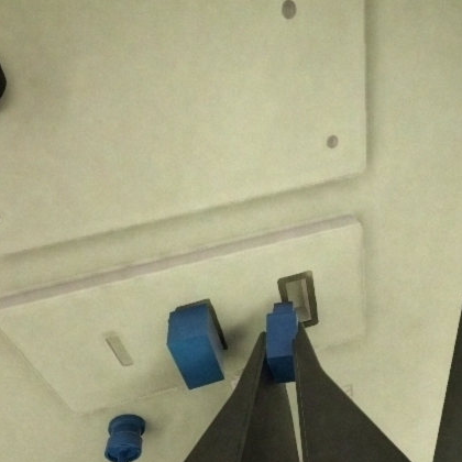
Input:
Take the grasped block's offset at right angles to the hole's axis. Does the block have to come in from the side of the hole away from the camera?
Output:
Yes
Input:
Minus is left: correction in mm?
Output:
7 mm
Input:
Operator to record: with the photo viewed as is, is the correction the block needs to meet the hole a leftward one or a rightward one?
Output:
Rightward
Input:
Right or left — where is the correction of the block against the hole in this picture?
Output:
Right
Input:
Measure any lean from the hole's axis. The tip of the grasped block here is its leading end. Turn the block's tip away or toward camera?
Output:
toward
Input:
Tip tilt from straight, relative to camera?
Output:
12° away from the camera.
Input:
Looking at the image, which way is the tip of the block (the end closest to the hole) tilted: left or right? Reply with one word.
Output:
right
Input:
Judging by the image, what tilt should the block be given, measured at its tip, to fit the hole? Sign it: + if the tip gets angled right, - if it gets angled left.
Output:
-11°
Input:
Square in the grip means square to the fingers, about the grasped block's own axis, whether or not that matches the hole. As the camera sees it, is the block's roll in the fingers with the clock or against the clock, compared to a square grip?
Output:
with the clock
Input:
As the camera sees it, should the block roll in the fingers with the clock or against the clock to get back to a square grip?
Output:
against the clock
